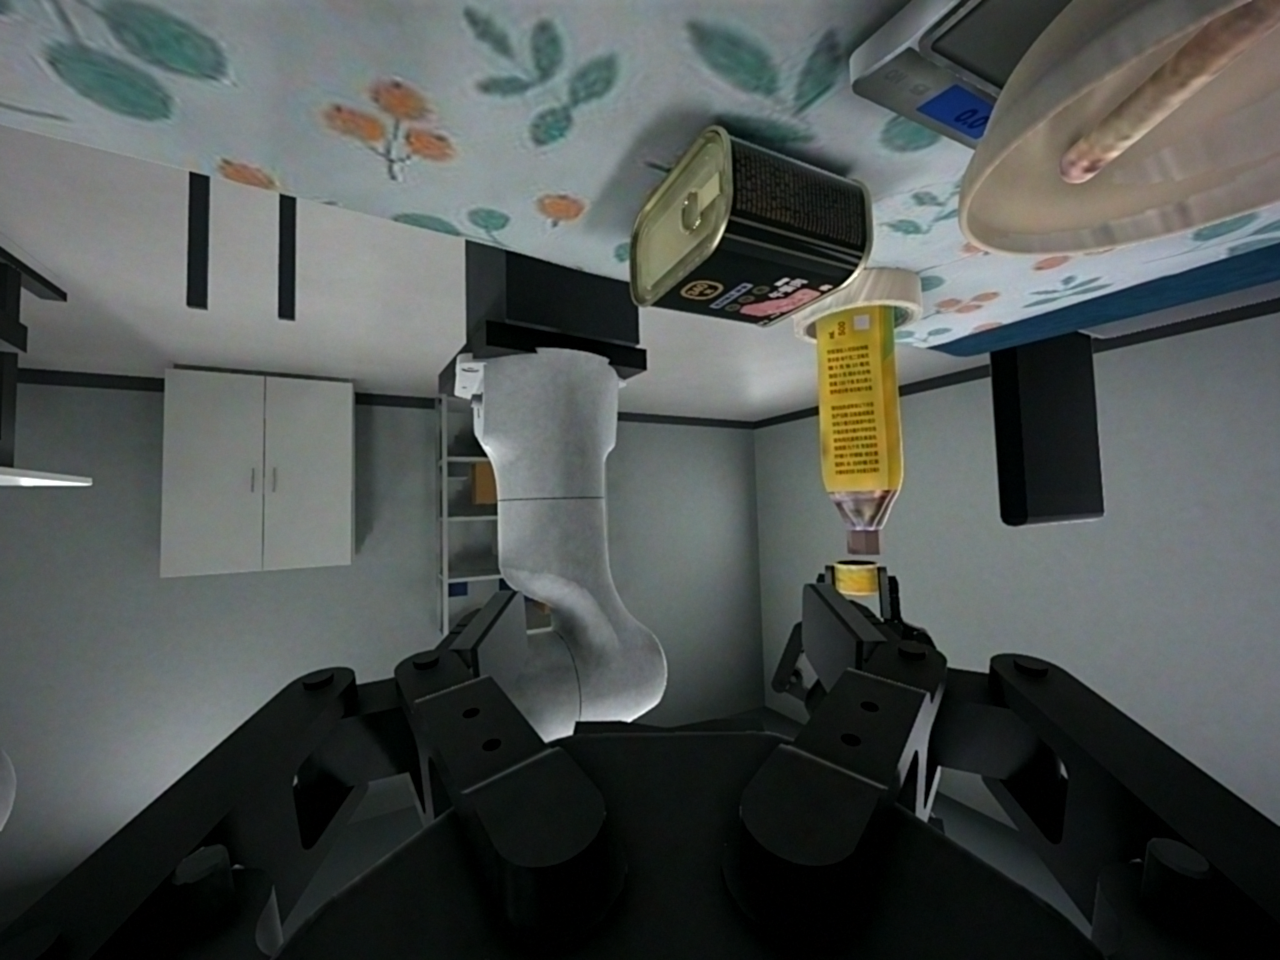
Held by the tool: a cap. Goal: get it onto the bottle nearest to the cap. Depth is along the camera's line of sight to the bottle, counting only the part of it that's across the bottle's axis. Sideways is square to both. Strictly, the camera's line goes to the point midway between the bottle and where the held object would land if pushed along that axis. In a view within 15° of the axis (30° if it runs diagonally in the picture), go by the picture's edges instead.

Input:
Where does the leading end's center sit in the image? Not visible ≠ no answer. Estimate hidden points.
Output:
(855, 562)
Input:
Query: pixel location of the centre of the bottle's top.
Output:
(866, 553)
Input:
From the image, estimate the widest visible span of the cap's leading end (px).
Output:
45
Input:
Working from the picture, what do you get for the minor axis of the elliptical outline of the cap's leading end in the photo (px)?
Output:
6
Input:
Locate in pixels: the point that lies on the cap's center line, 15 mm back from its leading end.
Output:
(856, 581)
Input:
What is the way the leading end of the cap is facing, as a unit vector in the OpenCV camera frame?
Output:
[-0.04, -1.00, 0.04]
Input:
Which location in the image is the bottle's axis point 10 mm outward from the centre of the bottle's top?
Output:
(866, 566)
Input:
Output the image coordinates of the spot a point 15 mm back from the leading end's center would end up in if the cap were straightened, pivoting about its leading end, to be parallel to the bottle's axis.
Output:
(856, 581)
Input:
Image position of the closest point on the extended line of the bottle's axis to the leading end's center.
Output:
(866, 562)
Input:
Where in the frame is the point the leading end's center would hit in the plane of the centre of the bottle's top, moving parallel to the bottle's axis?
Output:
(855, 553)
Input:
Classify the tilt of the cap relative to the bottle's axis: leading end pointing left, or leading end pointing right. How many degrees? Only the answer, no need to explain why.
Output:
0.5° left
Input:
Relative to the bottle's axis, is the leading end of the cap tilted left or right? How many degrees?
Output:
0.5° left
